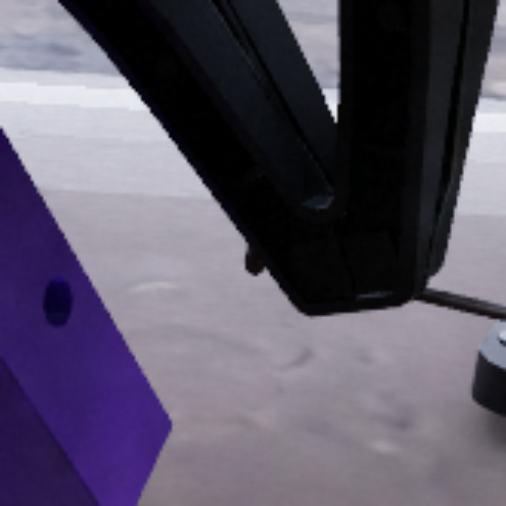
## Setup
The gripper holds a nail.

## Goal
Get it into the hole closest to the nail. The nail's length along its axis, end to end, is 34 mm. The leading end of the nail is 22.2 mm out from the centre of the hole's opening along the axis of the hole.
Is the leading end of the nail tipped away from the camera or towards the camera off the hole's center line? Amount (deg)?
away, 1.9°
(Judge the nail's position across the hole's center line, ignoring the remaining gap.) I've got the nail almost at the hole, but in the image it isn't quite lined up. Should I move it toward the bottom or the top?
bottom
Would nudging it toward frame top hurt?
Yes
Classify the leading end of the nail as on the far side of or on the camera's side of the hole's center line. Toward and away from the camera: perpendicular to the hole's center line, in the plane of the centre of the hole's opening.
far side
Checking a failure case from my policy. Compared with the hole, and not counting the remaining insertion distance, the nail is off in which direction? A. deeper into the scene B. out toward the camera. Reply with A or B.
A
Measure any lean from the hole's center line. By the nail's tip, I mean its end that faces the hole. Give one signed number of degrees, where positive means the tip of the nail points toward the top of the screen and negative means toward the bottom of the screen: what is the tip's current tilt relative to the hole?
9.7
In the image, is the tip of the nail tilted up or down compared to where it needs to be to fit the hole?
up
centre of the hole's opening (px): [58, 302]
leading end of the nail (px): [254, 255]
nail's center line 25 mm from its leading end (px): [465, 304]
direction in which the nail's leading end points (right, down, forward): [-0.80, -0.27, 0.54]
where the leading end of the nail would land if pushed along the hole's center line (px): [84, 250]
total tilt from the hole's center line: 9.9°
